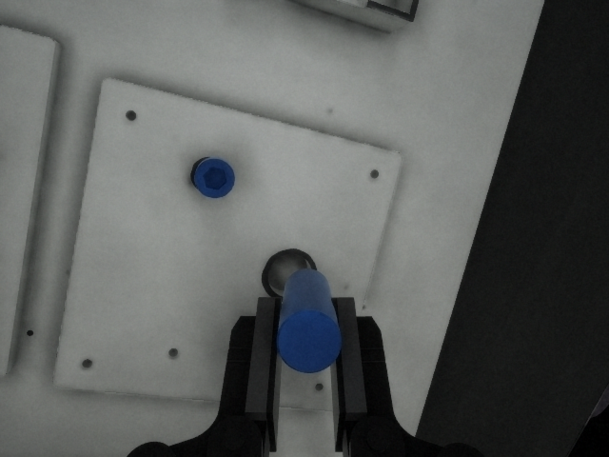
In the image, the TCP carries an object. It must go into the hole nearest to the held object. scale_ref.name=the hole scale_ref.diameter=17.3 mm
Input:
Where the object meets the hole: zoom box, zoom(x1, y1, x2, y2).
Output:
zoom(220, 230, 400, 410)
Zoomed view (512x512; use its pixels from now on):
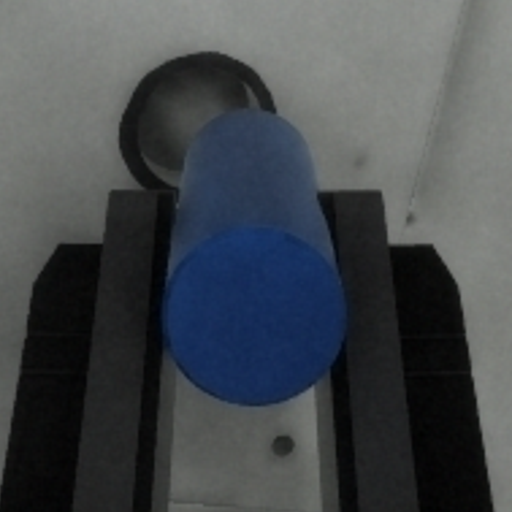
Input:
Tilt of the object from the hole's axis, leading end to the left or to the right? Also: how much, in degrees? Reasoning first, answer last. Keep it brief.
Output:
Leading end at (248, 171)
50 mm back along its center line: (250, 317)
If it were straight, that would be at (387, 356)
The difference has a component of 132.2 px to the left
At about 11.09 px/mm, that's 132.2 / 11.09 = 11.9 mm
Its rear end leans asin(11.9 / 50) = 14° that way, so its leading end points to the right
Answer: 14 deg right
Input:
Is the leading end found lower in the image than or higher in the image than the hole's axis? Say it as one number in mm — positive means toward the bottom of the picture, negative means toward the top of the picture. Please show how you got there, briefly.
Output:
Leading end at (248, 171), hole at (200, 129)
Gap along the axis ≈ 18.9 mm
Pushed straight in, it lands at (215, 126)
Its miss has a component of 1.8 px toward the top of the picture
Scale that way ≈ 7.04 px/mm
Offset = 1.8 / 7.04 = 0.3 mm
Answer: -0.3
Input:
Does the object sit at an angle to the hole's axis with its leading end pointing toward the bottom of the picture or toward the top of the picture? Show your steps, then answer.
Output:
Leading end at (248, 171)
50 mm back along its center line: (250, 317)
If it were straight, that would be at (387, 356)
The difference has a component of 45.7 px toward the top of the picture
At about 10.65 px/mm, that's 45.7 / 10.65 = 4.3 mm
Its rear end leans asin(4.3 / 50) = 5° that way, so its leading end points toward the bottom of the picture
Answer: Down
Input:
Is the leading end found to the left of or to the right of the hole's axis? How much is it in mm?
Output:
2.0 mm right
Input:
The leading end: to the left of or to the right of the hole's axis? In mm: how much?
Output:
2.0 mm right
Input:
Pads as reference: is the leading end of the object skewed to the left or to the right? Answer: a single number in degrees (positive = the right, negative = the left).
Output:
0
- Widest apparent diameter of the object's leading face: 130 px
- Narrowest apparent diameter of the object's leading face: 126 px
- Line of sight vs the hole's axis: 21 deg
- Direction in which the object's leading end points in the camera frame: [0.00, -0.12, 0.99]
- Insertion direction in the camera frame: [-0.24, -0.20, 0.95]
